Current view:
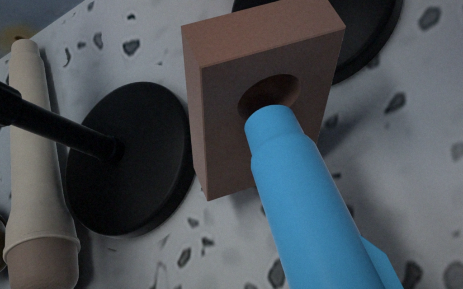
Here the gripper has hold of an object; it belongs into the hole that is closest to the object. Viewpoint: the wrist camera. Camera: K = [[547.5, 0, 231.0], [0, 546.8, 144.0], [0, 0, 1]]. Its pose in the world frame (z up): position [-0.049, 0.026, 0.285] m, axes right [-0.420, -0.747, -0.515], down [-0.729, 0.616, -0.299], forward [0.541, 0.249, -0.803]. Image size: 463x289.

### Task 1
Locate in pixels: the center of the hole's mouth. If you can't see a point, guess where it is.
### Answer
[269, 98]

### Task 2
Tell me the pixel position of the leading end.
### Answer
[268, 120]

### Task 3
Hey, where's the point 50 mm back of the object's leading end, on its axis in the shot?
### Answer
[307, 214]

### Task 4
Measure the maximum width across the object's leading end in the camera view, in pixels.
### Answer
52 px

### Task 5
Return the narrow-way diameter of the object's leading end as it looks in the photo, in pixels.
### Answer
31 px

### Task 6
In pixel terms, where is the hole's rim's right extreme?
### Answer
[300, 82]

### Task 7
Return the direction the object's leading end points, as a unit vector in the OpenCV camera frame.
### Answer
[-0.26, -0.76, 0.59]

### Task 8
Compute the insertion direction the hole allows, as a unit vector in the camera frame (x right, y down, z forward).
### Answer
[-0.35, -0.78, 0.52]

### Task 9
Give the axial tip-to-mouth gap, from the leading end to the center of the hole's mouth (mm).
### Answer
10 mm

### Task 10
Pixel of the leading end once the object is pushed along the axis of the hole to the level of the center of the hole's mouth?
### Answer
[259, 103]

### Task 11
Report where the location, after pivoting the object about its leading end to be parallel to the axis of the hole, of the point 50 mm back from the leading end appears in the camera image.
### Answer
[317, 216]

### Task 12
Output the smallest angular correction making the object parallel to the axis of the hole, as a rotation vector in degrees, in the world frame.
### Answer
[-1, -7, 2]

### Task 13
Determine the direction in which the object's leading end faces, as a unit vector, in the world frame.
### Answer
[0.99, -0.12, -0.11]

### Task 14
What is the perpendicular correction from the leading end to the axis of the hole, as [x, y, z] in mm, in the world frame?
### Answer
[-0.4, -4.7, -2.0]

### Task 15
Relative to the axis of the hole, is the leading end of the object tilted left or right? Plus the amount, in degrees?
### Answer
right, 3.7°

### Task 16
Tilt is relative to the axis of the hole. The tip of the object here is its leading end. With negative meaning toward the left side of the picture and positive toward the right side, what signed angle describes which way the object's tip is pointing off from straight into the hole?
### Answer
+3.7°

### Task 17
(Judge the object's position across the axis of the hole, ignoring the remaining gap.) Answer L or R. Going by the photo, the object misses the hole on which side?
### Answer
L

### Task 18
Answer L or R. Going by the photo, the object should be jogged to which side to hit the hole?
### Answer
R
